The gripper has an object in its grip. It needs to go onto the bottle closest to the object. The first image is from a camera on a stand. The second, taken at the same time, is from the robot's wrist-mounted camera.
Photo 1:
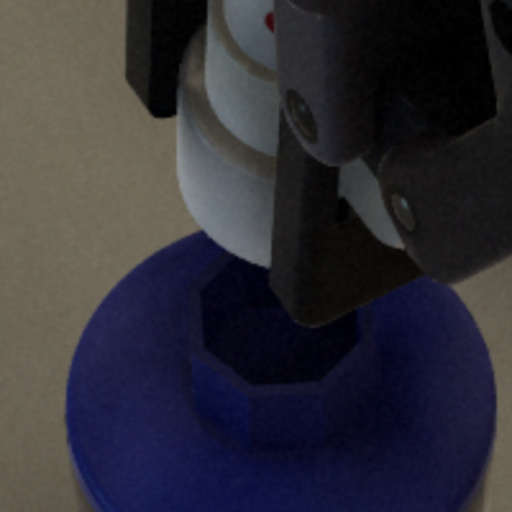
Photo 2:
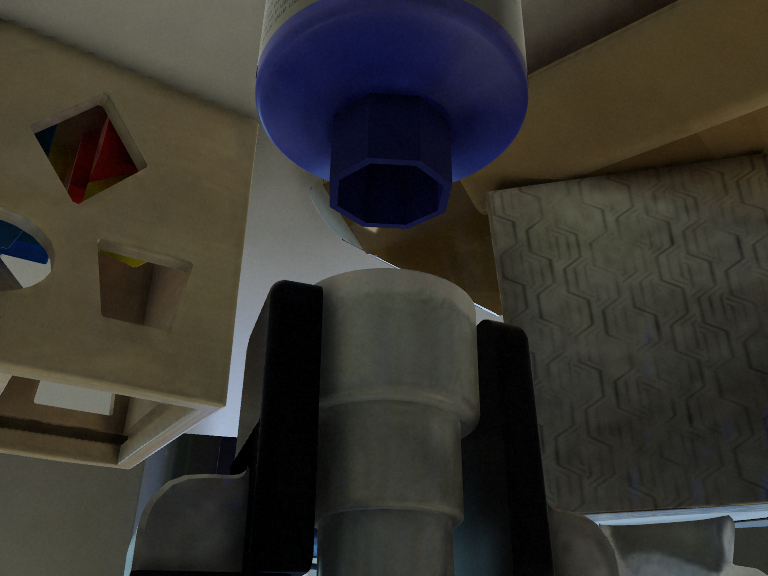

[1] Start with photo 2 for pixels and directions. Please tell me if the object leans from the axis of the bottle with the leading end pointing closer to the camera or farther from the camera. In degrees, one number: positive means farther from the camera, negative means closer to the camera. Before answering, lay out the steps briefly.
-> Leading end at (384, 312)
30 mm back along its center line: (383, 514)
If it were straight, that would be at (380, 516)
The difference has a component of 1.7 px closer to the camera
At about 1.28 px/mm, that's 1.7 / 1.28 = 1.3 mm
Its rear end leans asin(1.3 / 30) = 2° that way, so its leading end points farther from the camera
So: 2
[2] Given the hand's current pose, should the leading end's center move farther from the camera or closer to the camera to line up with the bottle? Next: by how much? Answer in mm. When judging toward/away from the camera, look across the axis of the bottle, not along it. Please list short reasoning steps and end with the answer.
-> Photo 2: leading end at (384, 312), bottle at (389, 196)
Photo 1: leading end at (303, 168), bottle at (281, 313)
Let g be the gap along the axis, d the offset away from photo 2's camera, and s the offset to the right in photo 2
s ≈ -0.3 mm
In photo 2 it looks 17.6 mm out along the axis: 0.83 g + 0.56 d = 17.6
In photo 1 it looks 15.7 mm out along the axis: 0.49 g - 0.67 d - 0.56 s = 15.7
Solving: g = 24.7 mm, d = -5.1 mm
So: 5.1 mm farther
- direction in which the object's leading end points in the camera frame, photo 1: [-0.07, 0.53, 0.84]
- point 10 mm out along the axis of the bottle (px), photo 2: (388, 246)
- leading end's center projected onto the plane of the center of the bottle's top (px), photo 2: (387, 179)
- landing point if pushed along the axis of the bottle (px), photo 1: (306, 281)
